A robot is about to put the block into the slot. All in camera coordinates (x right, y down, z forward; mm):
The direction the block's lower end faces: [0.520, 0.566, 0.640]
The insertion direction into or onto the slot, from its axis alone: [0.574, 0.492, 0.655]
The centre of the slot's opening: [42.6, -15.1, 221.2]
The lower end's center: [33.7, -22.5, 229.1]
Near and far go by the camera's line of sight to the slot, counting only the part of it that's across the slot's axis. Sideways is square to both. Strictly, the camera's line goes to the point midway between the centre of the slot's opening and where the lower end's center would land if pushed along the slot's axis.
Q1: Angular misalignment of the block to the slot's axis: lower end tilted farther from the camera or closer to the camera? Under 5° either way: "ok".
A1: ok
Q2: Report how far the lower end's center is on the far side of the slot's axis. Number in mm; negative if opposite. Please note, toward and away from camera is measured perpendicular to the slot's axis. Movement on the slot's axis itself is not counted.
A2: +13.1
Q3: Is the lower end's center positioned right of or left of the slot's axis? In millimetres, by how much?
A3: 3.4 mm left
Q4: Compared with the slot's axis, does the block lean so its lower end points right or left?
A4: Left
